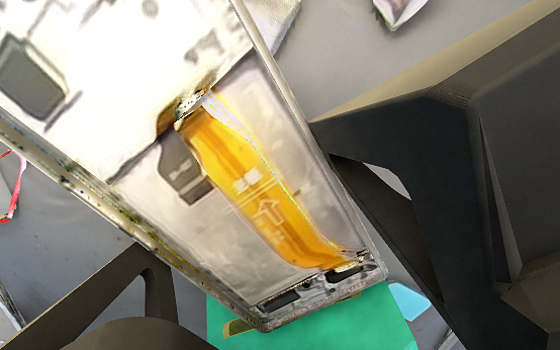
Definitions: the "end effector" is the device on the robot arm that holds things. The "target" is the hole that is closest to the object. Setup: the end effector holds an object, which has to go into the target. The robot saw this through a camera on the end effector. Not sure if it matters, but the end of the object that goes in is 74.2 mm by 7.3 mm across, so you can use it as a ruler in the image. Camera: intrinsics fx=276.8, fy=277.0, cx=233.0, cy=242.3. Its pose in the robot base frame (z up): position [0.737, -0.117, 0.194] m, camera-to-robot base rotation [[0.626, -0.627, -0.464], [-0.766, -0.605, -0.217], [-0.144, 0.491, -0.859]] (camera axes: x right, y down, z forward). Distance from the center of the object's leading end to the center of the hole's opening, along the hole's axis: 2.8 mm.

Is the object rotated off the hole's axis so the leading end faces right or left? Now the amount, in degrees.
Right, 5°
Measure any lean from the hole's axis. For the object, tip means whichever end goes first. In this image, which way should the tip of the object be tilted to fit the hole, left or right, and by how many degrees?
Left, 5 degrees
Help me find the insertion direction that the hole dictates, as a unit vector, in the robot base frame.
[-0.31, -0.86, -0.40]
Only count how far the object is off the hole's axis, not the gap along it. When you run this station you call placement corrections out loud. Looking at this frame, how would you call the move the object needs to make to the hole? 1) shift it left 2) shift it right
1
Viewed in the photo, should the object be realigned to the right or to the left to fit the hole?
Left
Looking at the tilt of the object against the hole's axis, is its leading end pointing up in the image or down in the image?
Down
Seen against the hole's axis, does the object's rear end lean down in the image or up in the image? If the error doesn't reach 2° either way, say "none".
Up
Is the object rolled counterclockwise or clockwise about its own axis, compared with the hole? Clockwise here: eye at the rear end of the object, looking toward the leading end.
Counterclockwise
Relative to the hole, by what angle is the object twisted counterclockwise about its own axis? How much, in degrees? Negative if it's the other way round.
5
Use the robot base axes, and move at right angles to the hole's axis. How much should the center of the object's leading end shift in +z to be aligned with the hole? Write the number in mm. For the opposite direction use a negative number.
-4
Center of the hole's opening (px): (284, 311)
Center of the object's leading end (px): (319, 304)
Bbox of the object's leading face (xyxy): [264, 274, 385, 332]
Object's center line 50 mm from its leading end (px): (270, 250)
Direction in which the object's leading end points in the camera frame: [0.60, 0.59, 0.54]
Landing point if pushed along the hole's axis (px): (321, 306)
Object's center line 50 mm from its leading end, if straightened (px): (281, 259)
